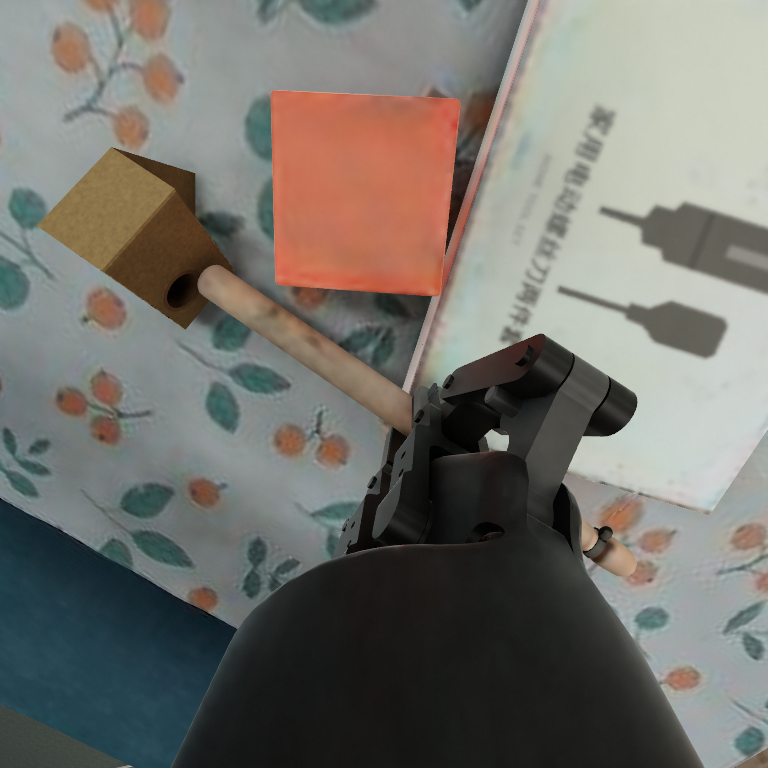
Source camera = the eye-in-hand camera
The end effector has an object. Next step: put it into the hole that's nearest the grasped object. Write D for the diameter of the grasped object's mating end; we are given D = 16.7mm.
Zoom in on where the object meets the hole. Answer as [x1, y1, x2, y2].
[120, 150, 320, 350]
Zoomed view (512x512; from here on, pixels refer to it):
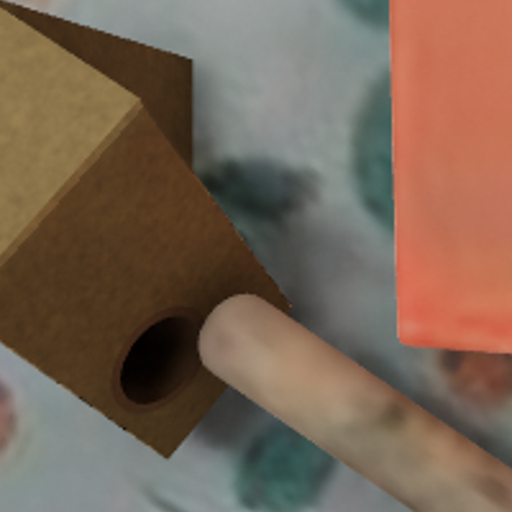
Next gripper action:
Move the object 12 mm down in the image and 2 mm toward the camera. Then push it straight in.
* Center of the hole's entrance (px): (162, 360)
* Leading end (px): (219, 323)
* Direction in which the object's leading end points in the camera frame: [-0.82, -0.56, 0.07]
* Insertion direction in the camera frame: [-0.83, -0.55, 0.10]
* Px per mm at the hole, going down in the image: 5.4
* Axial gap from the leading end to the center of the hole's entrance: 3 mm
